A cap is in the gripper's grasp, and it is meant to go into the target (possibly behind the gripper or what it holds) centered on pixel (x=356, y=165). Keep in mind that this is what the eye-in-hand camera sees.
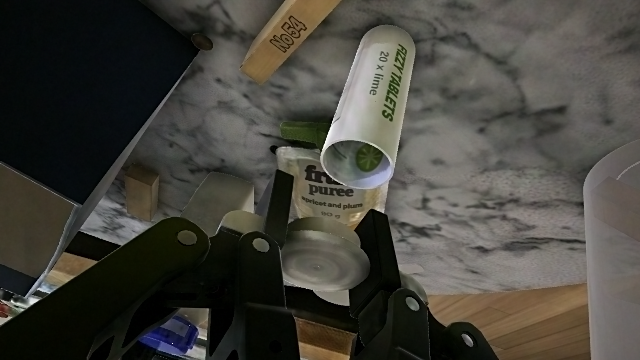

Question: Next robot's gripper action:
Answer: Swing the cap's rear end 6° left and 4° away from the camera, pivoting on its leading end. Move the cap 0.5 cm right and 0.2 cm towards the camera. Then push it straight in.
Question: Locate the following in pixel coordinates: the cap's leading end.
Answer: (321, 240)
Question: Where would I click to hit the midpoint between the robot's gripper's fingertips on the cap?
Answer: (321, 209)
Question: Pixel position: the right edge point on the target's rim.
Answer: (390, 174)
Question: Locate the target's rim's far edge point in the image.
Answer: (350, 185)
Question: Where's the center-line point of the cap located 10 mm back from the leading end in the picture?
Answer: (317, 265)
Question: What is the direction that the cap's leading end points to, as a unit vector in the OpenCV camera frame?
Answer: [0.15, -0.74, 0.65]
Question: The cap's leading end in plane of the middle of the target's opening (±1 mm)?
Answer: no
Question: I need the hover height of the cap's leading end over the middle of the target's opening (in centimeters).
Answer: 3.6 cm
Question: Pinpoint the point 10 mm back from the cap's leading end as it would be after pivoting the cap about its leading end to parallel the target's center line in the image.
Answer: (314, 265)
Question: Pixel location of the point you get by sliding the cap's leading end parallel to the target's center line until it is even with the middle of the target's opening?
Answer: (343, 165)
